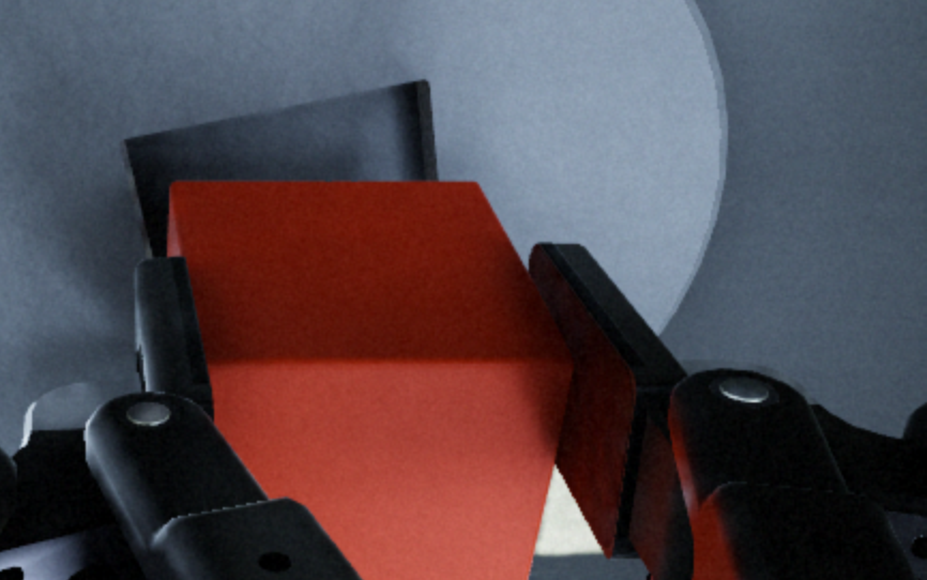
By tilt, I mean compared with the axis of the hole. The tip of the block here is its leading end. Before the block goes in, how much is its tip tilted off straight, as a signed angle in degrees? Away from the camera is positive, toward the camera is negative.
+4°
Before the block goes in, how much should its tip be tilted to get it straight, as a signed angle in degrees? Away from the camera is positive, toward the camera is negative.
-4°
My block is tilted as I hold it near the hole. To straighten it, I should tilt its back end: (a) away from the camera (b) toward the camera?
a
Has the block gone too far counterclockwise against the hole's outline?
No
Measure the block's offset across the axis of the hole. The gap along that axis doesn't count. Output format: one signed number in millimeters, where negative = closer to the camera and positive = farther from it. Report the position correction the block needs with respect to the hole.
-5.1
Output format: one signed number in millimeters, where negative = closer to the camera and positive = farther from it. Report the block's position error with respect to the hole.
5.1
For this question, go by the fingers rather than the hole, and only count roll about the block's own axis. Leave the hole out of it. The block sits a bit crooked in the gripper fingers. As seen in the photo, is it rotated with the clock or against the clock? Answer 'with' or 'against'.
with
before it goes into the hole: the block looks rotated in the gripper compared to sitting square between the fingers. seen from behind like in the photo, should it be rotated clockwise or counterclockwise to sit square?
counterclockwise
